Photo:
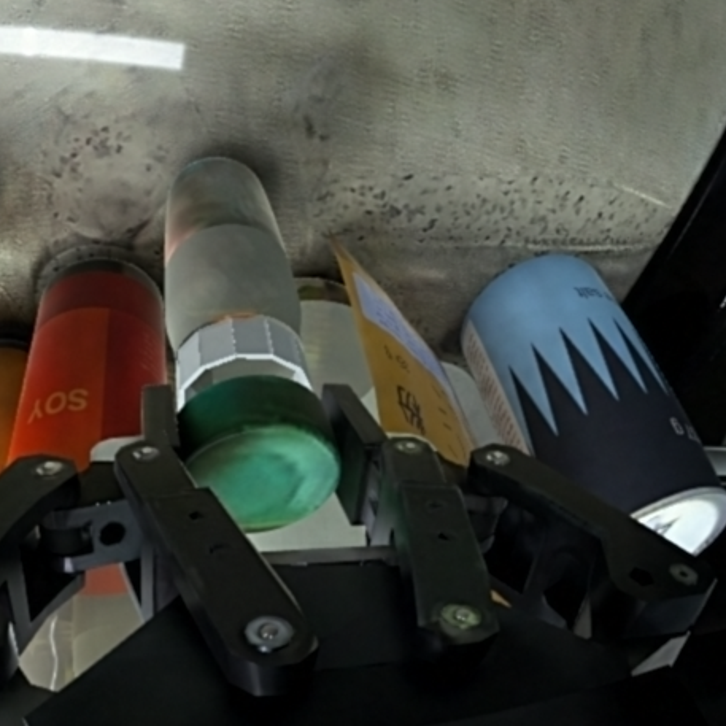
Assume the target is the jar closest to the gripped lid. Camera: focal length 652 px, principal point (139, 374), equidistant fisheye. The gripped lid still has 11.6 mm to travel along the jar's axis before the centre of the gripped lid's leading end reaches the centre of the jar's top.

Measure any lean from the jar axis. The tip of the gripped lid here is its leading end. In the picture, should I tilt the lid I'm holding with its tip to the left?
No
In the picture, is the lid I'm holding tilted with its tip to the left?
Yes
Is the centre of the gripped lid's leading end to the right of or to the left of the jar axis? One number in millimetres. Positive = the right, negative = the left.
-0.2
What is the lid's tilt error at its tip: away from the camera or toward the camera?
The tip is off by 6° away from the camera.
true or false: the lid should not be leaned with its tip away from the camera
true
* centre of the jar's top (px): (244, 401)
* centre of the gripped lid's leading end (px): (248, 434)
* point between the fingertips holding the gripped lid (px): (243, 414)
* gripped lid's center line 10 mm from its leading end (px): (253, 463)
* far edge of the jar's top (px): (250, 441)
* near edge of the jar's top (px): (238, 354)
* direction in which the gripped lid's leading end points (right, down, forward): [-0.01, -0.65, 0.76]
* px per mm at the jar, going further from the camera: 2.4
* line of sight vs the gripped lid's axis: 46°
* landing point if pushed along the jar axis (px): (243, 400)
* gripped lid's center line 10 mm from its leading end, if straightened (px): (252, 466)
